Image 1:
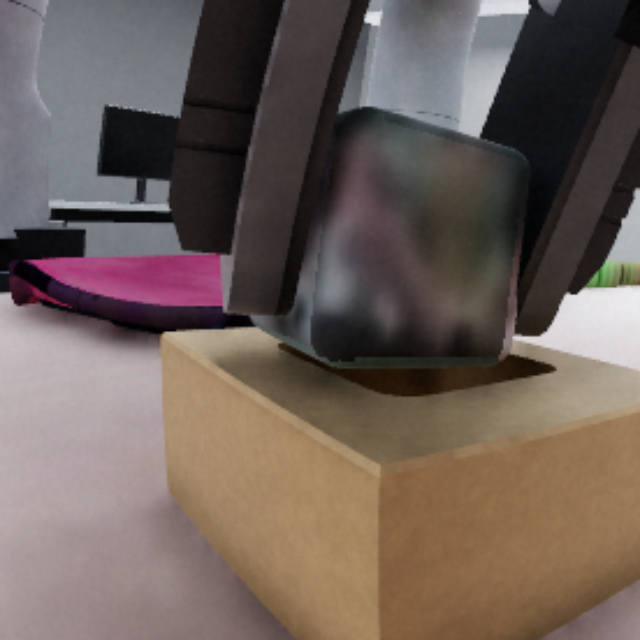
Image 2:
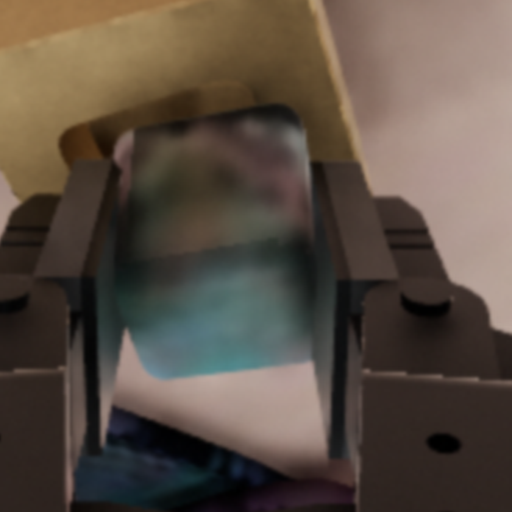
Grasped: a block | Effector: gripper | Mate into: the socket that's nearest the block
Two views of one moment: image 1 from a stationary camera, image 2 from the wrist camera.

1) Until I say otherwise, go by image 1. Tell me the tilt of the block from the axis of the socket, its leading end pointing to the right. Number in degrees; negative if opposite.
-3
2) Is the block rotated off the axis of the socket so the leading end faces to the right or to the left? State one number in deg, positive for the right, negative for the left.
-3
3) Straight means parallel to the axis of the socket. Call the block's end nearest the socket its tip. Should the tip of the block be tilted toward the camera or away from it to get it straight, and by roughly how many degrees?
Away from the camera, 3°
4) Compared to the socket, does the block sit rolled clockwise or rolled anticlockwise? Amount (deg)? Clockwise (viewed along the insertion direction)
Clockwise, 5°
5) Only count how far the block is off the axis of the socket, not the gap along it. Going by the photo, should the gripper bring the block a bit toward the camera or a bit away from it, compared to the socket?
A bit away from the camera, 4 mm.
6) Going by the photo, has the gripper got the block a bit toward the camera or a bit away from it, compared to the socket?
A bit toward the camera, 4 mm.
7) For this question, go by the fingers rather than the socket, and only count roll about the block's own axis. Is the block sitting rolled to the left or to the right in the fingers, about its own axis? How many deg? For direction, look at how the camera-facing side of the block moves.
Right, 11°
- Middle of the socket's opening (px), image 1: (415, 356)
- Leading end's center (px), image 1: (373, 350)
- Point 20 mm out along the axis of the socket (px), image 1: (428, 193)
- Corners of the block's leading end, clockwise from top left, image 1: (241, 327), (403, 334), (522, 373), (325, 373)
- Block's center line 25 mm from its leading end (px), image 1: (402, 138)
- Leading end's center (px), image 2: (220, 171)
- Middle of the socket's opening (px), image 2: (176, 174)
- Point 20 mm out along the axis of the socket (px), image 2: (181, 286)
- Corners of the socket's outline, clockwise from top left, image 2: (44, 125), (245, 73), (297, 218), (117, 260)
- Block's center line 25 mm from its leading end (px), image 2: (218, 319)
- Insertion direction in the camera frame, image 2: [-0.05, -0.69, 0.72]
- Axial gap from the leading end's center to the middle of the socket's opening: 1 mm
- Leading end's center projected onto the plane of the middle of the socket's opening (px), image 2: (219, 165)
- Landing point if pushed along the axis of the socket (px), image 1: (372, 360)
